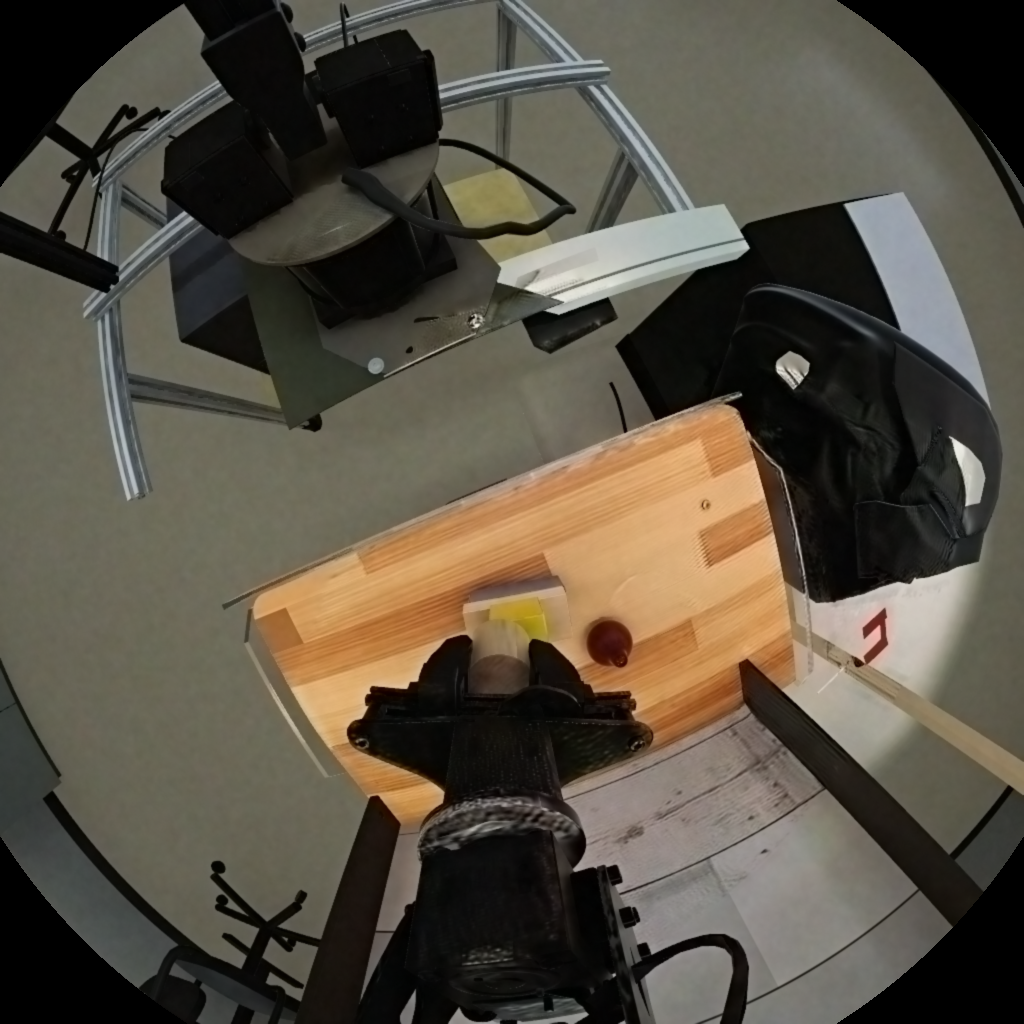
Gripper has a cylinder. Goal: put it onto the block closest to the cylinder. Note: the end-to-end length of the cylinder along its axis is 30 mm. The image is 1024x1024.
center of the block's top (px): [521, 644]
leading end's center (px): [499, 643]
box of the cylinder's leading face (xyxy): [469, 618, 529, 667]
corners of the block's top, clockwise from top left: [488, 623], [544, 613], [553, 664], [499, 674]
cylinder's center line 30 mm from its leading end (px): [499, 681]
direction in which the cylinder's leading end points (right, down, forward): [-0.03, -0.27, 0.96]
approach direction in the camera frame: [-0.04, -0.11, 0.99]
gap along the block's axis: 5 mm
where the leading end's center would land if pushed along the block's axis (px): [499, 639]
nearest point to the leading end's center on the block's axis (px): [522, 649]
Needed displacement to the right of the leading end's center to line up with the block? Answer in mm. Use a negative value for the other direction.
+11
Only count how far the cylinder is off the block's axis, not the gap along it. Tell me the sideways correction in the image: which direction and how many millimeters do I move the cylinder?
Right, 11 mm
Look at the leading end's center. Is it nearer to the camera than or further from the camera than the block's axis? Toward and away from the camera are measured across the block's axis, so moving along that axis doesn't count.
nearer
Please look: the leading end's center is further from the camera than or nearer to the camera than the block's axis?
nearer
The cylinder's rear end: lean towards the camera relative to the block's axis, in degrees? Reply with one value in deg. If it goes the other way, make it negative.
-9
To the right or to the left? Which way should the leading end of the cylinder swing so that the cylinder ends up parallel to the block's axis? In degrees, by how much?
left, 1°
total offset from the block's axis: 12 mm
